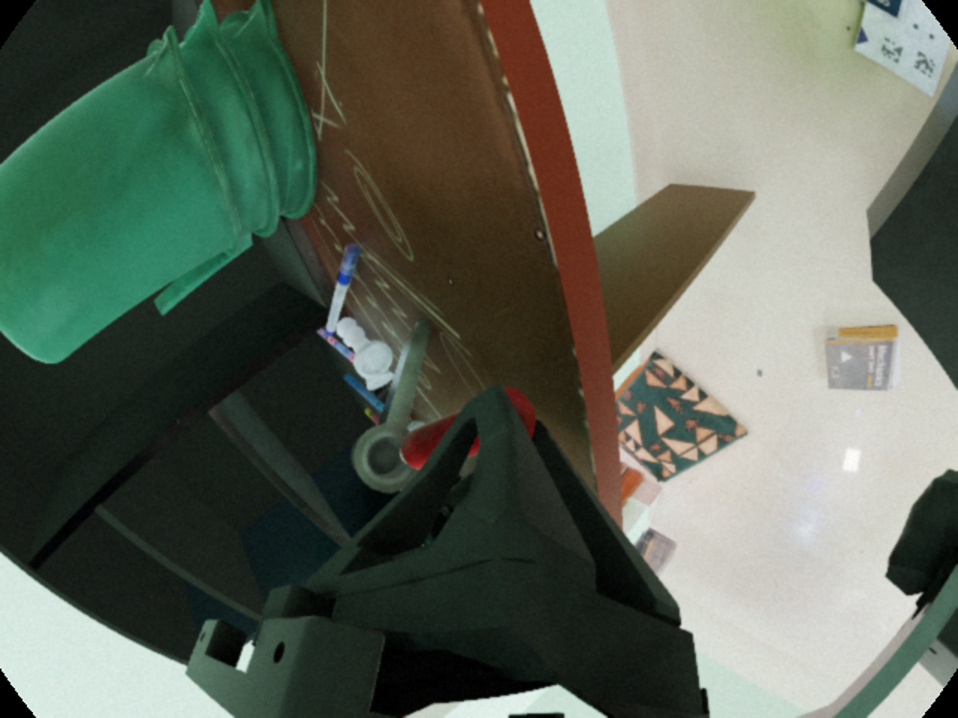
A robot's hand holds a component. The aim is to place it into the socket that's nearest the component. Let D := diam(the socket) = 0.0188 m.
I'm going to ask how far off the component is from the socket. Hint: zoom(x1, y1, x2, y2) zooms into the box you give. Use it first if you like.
zoom(330, 370, 480, 520)
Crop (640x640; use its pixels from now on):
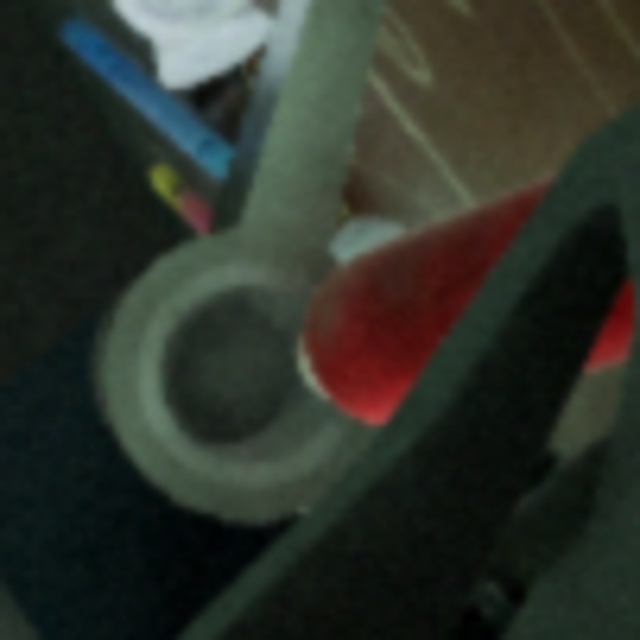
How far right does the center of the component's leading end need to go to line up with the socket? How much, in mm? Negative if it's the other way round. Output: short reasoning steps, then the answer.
Leading end at (331, 357), socket at (250, 375)
Gap along the axis ≈ 4.8 mm
Pushed straight in, it lands at (324, 357)
Its miss has a component of 73.7 px right
Scale that way ≈ 9.44 px/mm
Offset = 73.7 / 9.44 = 7.8 mm
So: -7.8
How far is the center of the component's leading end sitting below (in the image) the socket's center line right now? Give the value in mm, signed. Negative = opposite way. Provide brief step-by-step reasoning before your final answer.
Leading end at (331, 357), socket at (250, 375)
Gap along the axis ≈ 4.8 mm
Pushed straight in, it lands at (324, 357)
Its miss has a component of 19.8 px up in the image
Scale that way ≈ 9.49 px/mm
Offset = 19.8 / 9.49 = 2.1 mm
So: -2.1
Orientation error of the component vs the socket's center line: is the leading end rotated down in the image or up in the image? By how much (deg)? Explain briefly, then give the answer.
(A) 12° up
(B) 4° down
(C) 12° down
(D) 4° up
Leading end at (331, 357)
10 mm back along its center line: (387, 338)
If it were straight, that would be at (348, 358)
The difference has a component of 20.7 px up in the image
At about 10.22 px/mm, that's 20.7 / 10.22 = 2.0 mm
Its rear end leans asin(2.0 / 10) = 12° that way, so its leading end points down in the image
So: C
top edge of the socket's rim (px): (252, 285)
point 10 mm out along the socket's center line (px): (262, 376)
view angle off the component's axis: 35°
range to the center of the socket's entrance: 17.6 cm
